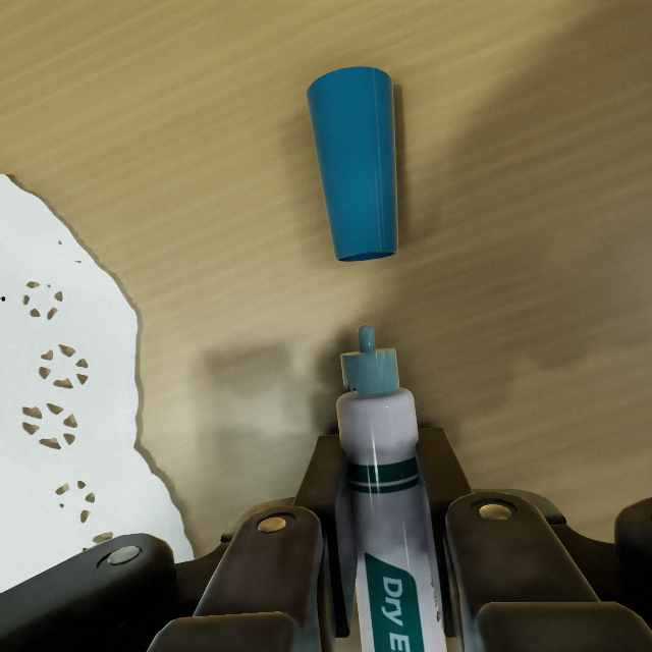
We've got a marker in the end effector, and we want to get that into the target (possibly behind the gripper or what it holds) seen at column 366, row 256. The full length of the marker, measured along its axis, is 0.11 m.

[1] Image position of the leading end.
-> [364, 324]
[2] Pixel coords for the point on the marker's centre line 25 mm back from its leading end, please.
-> [378, 441]
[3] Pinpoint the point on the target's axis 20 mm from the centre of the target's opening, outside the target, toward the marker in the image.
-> [376, 352]
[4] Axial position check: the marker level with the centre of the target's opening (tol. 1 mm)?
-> No
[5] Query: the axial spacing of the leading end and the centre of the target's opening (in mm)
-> 14.0
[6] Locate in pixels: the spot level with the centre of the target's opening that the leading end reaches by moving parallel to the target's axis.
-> [357, 259]
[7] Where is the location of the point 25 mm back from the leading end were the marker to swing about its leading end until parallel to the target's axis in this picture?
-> [377, 441]
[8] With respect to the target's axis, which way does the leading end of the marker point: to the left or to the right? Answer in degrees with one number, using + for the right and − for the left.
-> -0.7
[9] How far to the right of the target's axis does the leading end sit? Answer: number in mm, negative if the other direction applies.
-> -1.9
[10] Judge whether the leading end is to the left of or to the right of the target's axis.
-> Left
